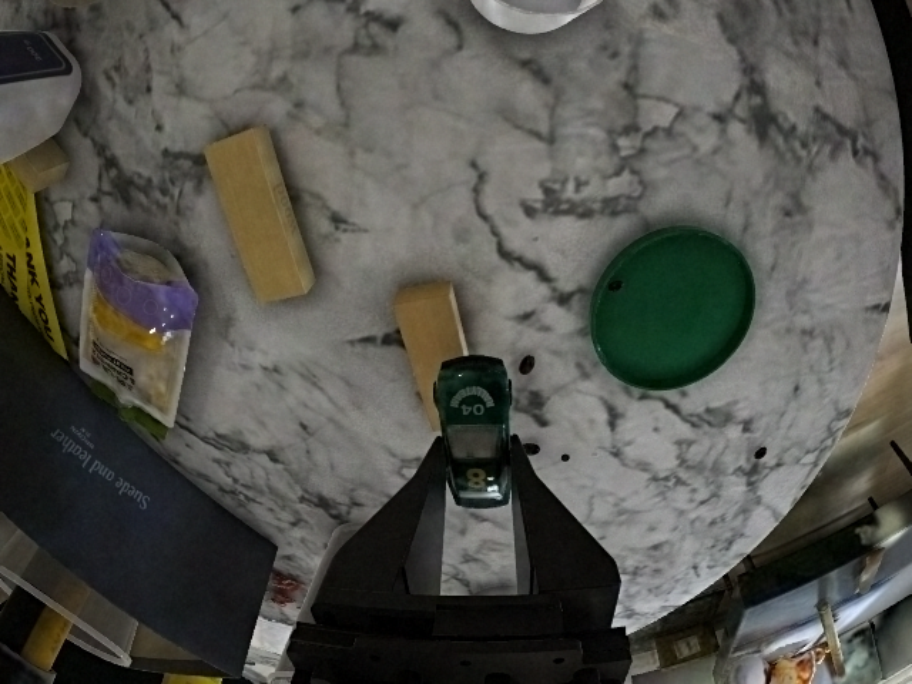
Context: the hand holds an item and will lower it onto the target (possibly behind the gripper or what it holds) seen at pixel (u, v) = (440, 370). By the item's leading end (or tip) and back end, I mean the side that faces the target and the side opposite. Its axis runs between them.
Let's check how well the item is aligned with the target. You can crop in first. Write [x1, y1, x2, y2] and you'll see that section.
[340, 230, 620, 510]
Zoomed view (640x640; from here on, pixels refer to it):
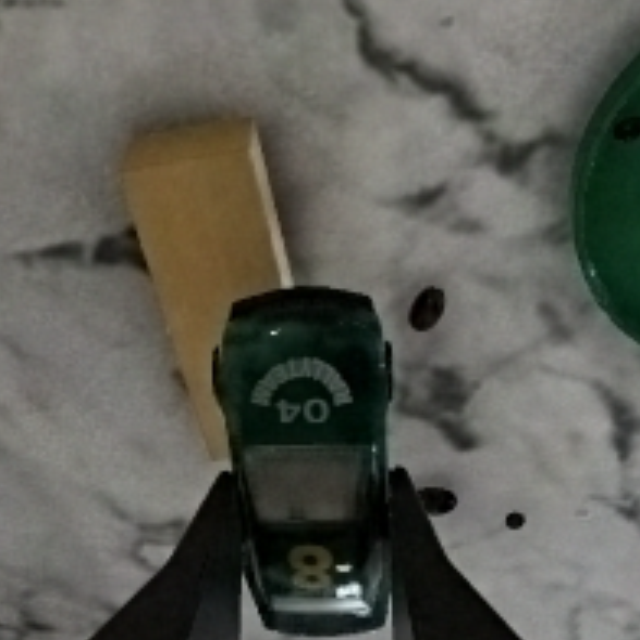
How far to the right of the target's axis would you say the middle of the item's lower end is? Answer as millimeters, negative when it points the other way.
16.6
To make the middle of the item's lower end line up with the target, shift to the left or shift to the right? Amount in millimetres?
left, 16.6 mm
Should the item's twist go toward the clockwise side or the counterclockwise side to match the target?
counterclockwise
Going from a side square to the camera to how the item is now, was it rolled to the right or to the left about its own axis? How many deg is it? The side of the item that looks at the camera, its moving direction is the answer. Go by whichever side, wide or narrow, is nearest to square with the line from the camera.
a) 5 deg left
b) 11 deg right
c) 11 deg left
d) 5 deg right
a
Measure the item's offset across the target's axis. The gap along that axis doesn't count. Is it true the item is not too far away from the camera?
Yes
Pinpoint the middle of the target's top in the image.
[227, 322]
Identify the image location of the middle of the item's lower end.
[311, 438]
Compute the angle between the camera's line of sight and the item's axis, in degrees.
42 deg
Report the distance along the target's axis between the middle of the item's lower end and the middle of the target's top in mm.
36.2 mm
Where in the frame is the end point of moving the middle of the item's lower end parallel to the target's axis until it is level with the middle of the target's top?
[311, 315]
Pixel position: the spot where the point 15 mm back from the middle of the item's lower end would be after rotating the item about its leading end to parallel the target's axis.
[311, 500]
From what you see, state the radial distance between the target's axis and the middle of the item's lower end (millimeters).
16.8 mm
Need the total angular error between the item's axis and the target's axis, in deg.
1 deg
